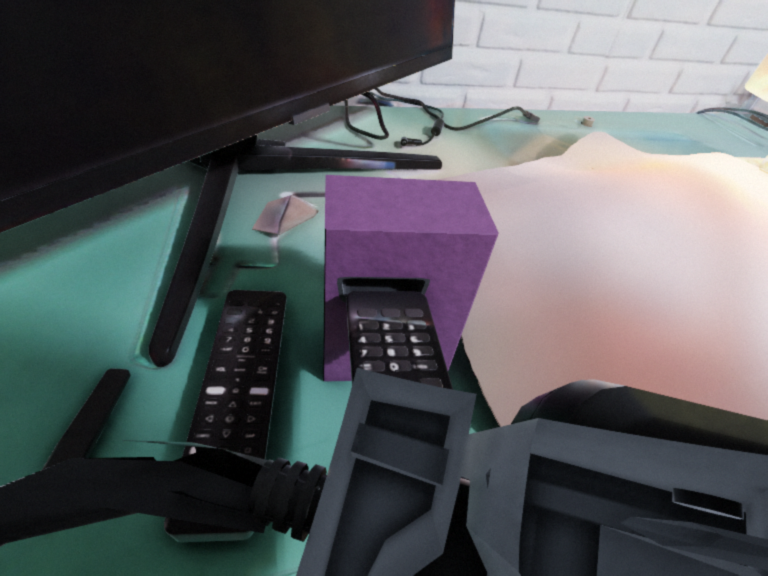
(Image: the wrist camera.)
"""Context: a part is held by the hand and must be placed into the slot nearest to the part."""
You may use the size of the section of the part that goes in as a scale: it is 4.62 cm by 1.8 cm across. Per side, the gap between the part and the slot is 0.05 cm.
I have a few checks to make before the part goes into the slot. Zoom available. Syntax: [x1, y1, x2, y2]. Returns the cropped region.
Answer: [280, 240, 450, 410]
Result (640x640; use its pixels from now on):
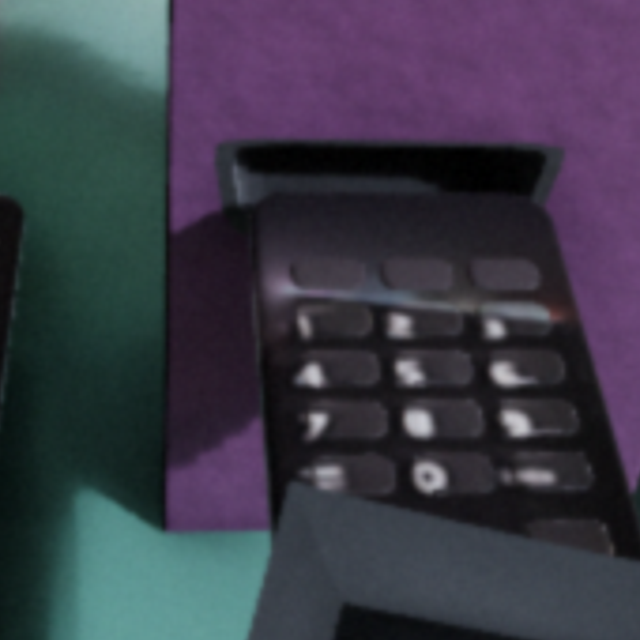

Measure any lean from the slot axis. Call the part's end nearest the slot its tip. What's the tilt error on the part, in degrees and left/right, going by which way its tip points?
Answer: 2° left

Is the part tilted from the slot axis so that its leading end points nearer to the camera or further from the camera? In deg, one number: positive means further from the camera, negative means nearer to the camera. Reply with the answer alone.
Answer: 4

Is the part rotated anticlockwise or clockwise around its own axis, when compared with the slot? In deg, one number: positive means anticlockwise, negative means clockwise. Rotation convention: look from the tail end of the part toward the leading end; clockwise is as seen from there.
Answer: -1

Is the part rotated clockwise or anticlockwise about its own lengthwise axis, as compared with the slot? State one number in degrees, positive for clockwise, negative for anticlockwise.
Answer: 1

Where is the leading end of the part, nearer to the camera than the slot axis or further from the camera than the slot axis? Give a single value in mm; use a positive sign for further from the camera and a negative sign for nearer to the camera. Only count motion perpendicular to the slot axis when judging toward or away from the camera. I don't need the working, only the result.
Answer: 6

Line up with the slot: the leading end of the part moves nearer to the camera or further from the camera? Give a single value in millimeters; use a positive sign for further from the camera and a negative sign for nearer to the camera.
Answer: -6

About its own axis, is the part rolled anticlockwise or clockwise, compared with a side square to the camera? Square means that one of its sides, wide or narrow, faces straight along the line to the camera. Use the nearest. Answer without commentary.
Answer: clockwise
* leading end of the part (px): [394, 228]
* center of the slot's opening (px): [387, 190]
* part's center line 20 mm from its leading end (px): [410, 321]
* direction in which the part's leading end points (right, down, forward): [-0.12, -0.65, 0.75]
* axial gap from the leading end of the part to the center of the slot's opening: 2 mm
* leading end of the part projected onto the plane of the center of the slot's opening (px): [392, 217]
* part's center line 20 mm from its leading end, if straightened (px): [406, 327]
